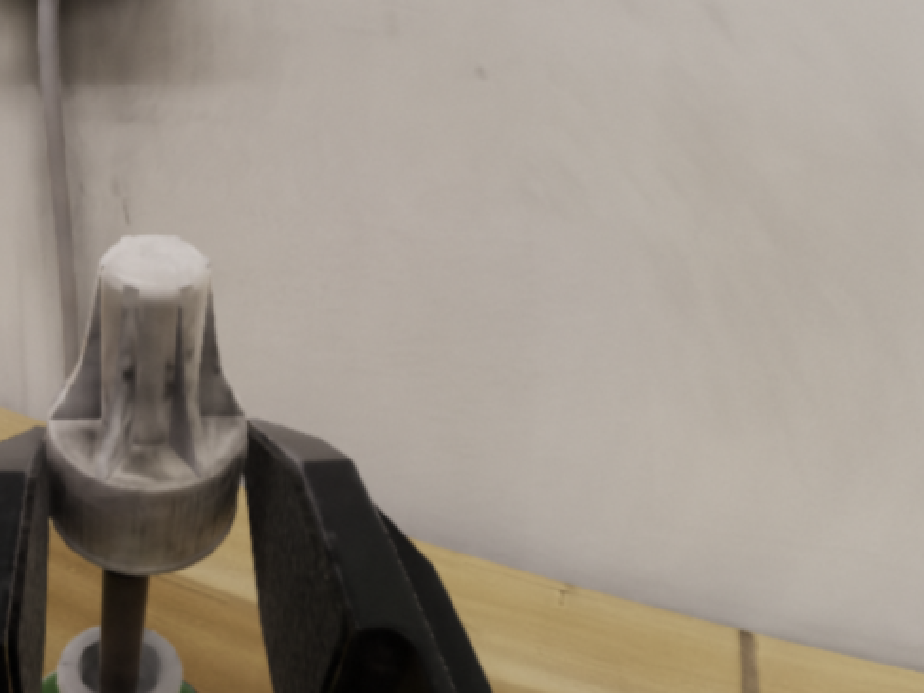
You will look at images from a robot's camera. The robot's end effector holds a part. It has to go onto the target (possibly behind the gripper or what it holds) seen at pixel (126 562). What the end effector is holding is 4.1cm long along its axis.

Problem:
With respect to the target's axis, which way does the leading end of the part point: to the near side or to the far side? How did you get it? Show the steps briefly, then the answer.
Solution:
If it were straight, the part would be seen about 53° from end-on
It's seen about 39° from end-on
Its back end leans 53 - 39 = 14° to the near side, so its leading end points to the far side
=> far side
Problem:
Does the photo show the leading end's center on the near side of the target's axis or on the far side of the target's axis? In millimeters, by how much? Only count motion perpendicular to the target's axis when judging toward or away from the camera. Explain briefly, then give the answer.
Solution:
Leading end at [142, 496], target at [126, 562]
Gap along the axis ≈ 6.4 mm
Pushed straight on, it lands at [139, 529]
Its miss has a component of 34.0 px to the far side
Scale that way ≈ 4.41 px/mm
Offset = 34.0 / 4.41 = 7.7 mm
=> far side, 7.7 mm
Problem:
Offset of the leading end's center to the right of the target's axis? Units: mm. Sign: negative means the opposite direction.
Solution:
1.6
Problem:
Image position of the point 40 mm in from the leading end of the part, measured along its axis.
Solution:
[154, 263]
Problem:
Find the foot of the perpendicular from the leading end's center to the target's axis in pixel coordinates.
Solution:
[129, 529]
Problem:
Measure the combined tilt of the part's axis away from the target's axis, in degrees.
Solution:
14°
